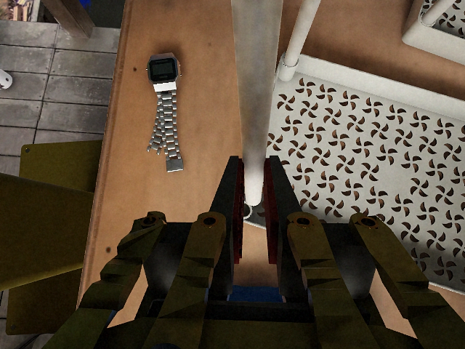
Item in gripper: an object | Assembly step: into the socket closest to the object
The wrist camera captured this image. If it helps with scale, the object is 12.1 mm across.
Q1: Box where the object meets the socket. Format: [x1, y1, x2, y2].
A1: [200, 160, 300, 260]
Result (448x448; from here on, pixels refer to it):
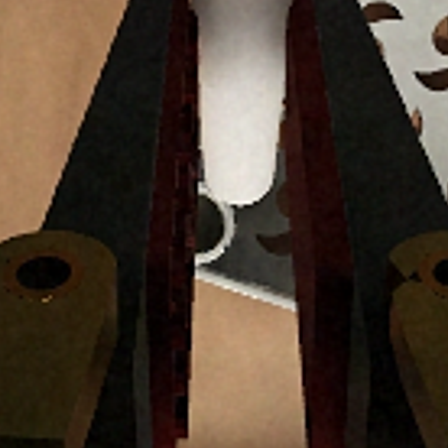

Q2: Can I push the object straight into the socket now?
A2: Not yet. Tilt the object's top 4° right and 12° down in the image, pivoting on its lower end. Move the object 7 mm left and 8 mm down in the image. Then slide it straight in.
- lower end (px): (239, 172)
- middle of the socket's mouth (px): (193, 221)
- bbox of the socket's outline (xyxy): [161, 189, 225, 253]
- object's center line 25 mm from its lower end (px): (239, 124)
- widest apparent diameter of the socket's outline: 65 px
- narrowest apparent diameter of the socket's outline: 63 px
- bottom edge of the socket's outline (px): (193, 254)
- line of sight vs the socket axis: 4°

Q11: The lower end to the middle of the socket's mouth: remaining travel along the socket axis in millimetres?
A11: Unclear when looking along the axis: probably 8 to 32 mm. A look from the side would settle it.
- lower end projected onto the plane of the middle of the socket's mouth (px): (230, 181)
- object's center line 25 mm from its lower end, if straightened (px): (251, 157)
